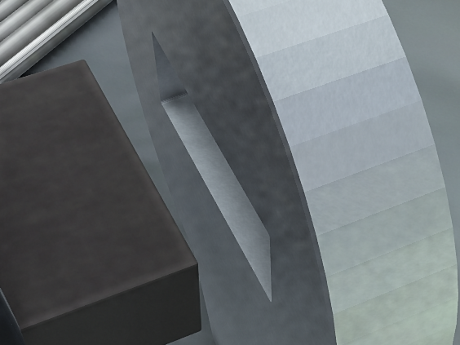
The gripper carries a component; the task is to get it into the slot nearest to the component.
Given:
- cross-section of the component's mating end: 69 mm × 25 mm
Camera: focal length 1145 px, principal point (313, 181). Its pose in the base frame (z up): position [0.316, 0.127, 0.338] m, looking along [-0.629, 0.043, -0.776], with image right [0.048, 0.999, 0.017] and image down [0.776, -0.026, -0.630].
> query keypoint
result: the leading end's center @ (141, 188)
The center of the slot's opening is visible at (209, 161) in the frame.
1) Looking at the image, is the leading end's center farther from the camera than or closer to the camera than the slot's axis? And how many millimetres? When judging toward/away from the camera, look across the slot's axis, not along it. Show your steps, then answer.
Leading end at (141, 188), slot at (209, 161)
Gap along the axis ≈ 17.1 mm
Pushed straight in, it lands at (209, 164)
Its miss has a component of 0.4 px farther from the camera
Scale that way ≈ 0.89 px/mm
Offset = 0.4 / 0.89 = 0.4 mm
So: Farther, 0.4 mm

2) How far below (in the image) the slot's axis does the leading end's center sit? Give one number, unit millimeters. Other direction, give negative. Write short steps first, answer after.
Leading end at (141, 188), slot at (209, 161)
Gap along the axis ≈ 17.1 mm
Pushed straight in, it lands at (209, 164)
Its miss has a component of 3.1 px down in the image
Scale that way ≈ 4.24 px/mm
Offset = 3.1 / 4.24 = 0.7 mm
So: 0.7

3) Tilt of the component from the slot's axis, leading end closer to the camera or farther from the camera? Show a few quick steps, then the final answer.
If it were straight, the component would be seen about 81° from end-on
It's seen about 79° from end-on
Its back end leans 81 - 79 = 2° closer to the camera, so its leading end points farther from the camera
So: Farther

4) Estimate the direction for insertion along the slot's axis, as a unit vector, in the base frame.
[-0.39, 0.92, 0.00]

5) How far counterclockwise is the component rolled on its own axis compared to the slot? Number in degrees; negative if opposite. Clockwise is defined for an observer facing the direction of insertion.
1

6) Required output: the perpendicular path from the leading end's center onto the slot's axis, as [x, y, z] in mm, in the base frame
[-0.3, -0.1, 0.8]

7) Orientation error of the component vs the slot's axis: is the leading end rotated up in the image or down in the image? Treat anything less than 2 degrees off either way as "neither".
neither

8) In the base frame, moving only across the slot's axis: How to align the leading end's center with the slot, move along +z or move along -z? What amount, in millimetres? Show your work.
Move down in the image ≈ -0.7 mm, along [0.72, 0.31, -0.62]
Move farther from the camera ≈ -0.4 mm, along [-0.57, -0.25, -0.78]
z: -0.7 × -0.62 + -0.4 × -0.78 = 0.7 mm
So: +z, 0.7 mm

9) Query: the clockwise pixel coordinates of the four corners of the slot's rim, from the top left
(151, 30), (269, 235), (271, 303), (160, 102)

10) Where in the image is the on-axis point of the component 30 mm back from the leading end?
(15, 232)

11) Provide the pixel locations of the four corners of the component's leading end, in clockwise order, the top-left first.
(84, 57), (199, 263), (203, 331), (95, 129)

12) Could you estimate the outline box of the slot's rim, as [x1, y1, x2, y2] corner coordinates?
[151, 30, 271, 303]

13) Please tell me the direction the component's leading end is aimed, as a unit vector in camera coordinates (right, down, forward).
[0.89, -0.32, 0.33]

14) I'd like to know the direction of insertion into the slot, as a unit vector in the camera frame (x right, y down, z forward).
[0.90, -0.33, 0.29]

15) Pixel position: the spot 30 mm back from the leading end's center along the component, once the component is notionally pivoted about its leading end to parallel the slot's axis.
(15, 233)
